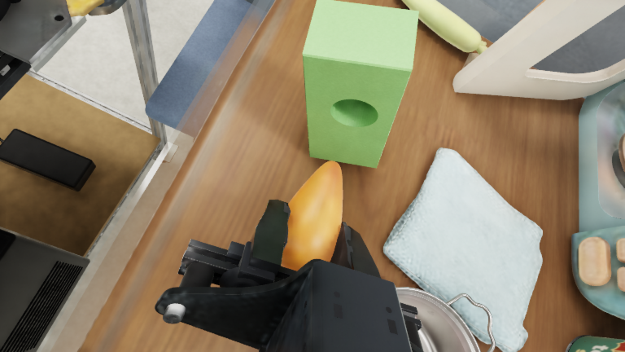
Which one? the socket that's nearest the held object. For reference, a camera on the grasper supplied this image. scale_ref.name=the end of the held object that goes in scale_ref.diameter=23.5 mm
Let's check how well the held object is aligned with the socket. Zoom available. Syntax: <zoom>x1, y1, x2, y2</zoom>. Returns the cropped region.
<zoom>220, 20, 520, 320</zoom>
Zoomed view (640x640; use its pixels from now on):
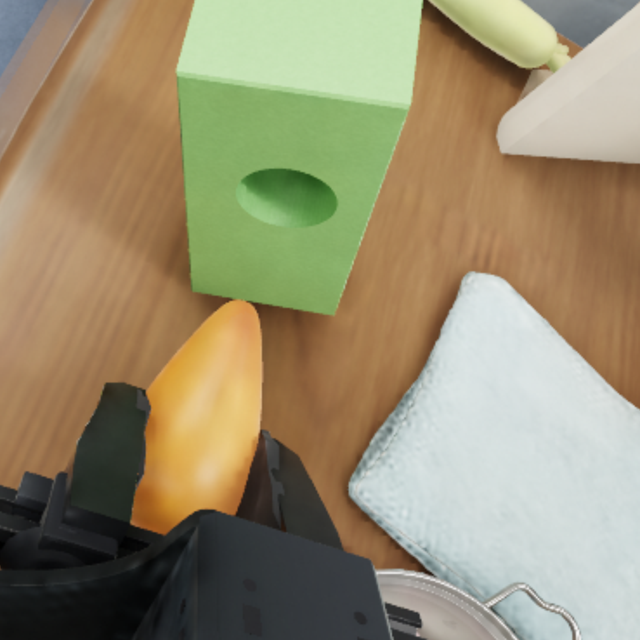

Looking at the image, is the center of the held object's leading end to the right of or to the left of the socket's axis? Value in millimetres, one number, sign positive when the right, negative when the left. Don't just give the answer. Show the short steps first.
Leading end at (245, 301), socket at (286, 199)
Gap along the axis ≈ 25.1 mm
Pushed straight in, it lands at (262, 213)
Its miss has a component of 20.9 px to the left
Scale that way ≈ 4.0 px/mm
Offset = 20.9 / 4.0 = 5.2 mm
So: -5.2

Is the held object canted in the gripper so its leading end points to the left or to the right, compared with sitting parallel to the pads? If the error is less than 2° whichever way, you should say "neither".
right

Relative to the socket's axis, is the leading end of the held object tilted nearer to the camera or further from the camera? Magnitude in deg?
nearer, 11°

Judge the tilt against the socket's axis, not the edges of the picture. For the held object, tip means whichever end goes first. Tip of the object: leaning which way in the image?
Right

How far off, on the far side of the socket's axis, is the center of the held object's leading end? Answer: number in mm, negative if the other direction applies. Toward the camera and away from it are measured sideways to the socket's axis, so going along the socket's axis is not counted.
8.0

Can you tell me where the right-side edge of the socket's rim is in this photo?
(336, 208)

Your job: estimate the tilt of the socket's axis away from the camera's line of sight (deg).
57°

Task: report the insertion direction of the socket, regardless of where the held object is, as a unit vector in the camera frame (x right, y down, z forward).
[0.20, -0.90, 0.38]

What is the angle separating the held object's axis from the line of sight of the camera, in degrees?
76°

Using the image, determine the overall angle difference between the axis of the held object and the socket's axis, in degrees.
15°
